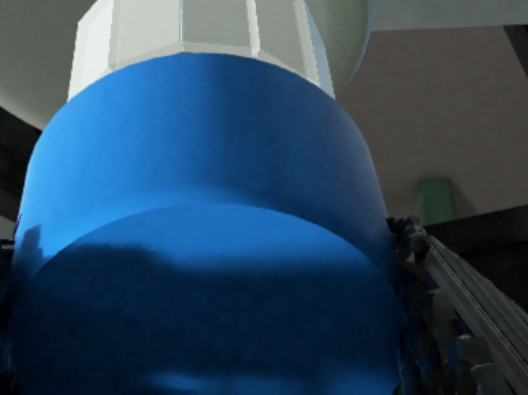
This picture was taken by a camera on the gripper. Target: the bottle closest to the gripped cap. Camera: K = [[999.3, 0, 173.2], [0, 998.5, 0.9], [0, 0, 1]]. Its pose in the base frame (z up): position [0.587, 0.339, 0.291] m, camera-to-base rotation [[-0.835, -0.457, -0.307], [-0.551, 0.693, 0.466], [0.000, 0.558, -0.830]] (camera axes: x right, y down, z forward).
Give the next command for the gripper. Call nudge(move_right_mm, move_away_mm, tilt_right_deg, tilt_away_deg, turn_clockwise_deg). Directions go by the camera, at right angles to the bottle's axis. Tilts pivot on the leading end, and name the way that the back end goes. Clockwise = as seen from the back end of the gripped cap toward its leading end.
nudge(0.2, -0.1, -1, 5, 0)
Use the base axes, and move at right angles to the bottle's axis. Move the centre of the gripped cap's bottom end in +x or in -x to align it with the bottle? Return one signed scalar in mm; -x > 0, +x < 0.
+0.1
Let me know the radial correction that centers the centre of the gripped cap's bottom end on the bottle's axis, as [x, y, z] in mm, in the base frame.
[-0.1, -0.2, 0.0]
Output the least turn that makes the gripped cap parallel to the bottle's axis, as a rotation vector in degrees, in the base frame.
[-4, -2, 0]
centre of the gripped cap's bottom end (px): [200, 201]
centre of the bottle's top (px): [201, 154]
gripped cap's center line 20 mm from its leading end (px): [207, 345]
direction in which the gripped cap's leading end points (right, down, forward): [-0.01, -0.49, 0.87]
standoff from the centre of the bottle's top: 7.3 mm
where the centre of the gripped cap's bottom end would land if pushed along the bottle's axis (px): [199, 155]
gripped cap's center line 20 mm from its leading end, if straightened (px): [205, 357]
